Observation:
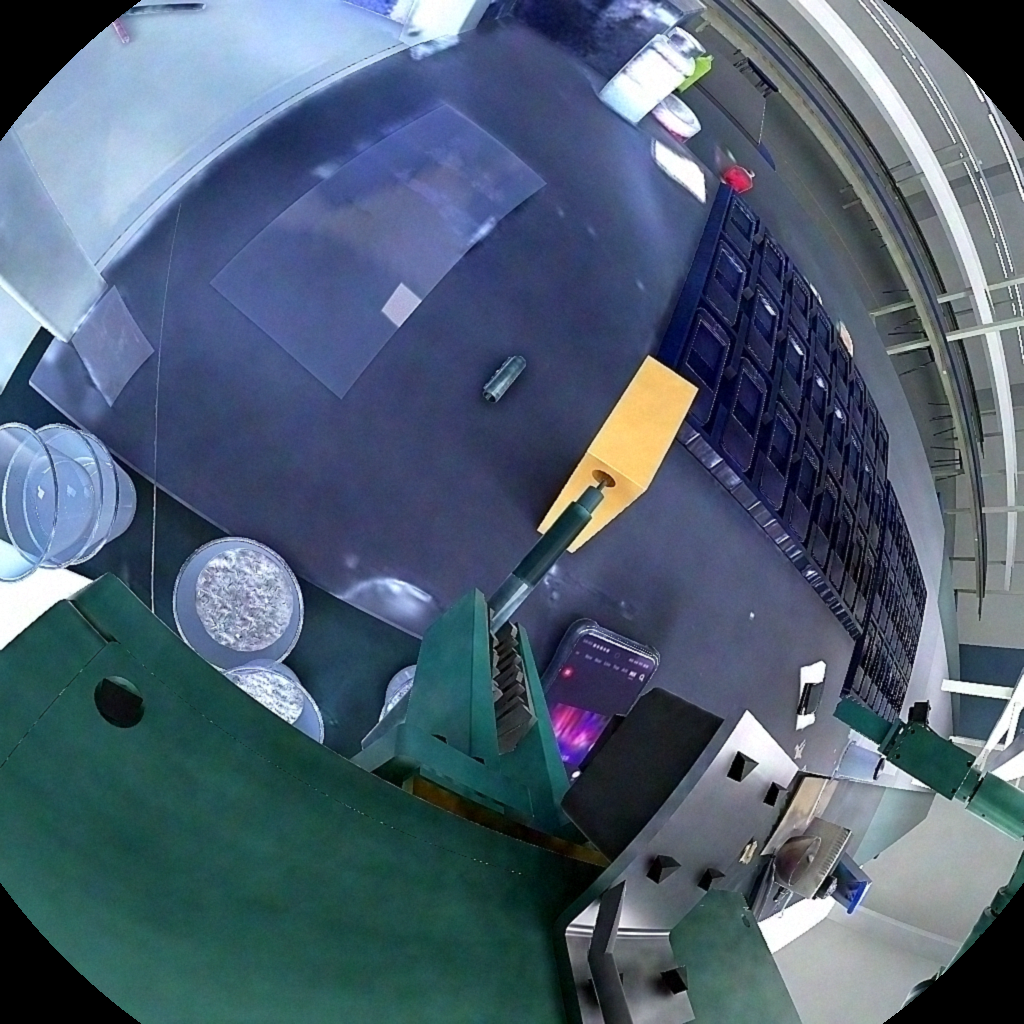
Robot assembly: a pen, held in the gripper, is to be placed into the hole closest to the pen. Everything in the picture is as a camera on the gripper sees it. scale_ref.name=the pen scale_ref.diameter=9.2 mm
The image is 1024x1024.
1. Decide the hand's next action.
Tilt the pen's rear end 7 degrees to the right and 7 degrees toward the viewer, pivoting on its leading end. Shift the pen 1 mm to the left and 10 mm away from the viewer. Then guide it straight in.
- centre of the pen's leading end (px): (605, 480)
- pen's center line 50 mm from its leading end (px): (512, 592)
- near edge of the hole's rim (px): (606, 473)
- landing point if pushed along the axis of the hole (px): (612, 469)
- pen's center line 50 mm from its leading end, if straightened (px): (529, 602)
